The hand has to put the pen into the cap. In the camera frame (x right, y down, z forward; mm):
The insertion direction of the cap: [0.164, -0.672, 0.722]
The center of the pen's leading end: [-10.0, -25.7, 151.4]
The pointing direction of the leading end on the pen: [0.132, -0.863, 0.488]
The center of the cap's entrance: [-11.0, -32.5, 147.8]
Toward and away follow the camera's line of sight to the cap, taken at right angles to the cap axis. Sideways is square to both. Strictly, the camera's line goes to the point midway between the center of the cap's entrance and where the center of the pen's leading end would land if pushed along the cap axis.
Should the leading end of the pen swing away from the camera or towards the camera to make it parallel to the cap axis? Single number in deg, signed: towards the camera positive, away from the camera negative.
-15.7
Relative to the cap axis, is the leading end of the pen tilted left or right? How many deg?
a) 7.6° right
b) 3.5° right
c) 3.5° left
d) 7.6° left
d
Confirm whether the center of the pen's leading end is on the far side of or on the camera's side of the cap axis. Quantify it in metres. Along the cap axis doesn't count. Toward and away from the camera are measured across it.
0.0064 m to the far side
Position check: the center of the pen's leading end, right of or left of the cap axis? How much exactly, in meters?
0.0039 m right
